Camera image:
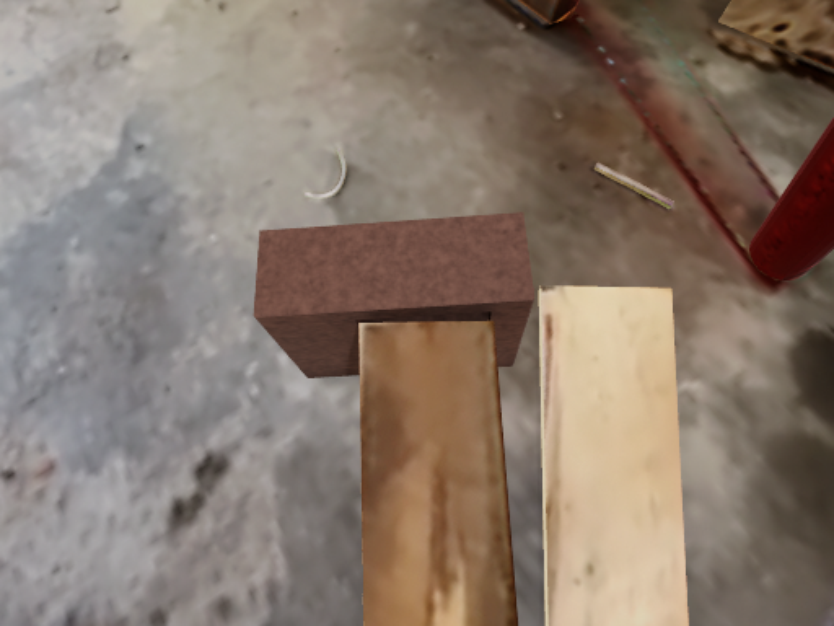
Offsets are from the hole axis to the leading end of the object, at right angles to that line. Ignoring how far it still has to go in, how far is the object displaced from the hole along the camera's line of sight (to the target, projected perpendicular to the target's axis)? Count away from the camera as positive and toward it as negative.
-2.5 mm
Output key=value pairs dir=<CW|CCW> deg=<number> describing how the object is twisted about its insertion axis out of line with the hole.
dir=CW deg=3
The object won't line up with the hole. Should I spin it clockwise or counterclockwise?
Spin it 3° counterclockwise.
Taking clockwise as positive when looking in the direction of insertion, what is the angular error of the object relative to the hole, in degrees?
3°
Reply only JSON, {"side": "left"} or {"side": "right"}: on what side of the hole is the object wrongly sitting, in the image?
{"side": "right"}
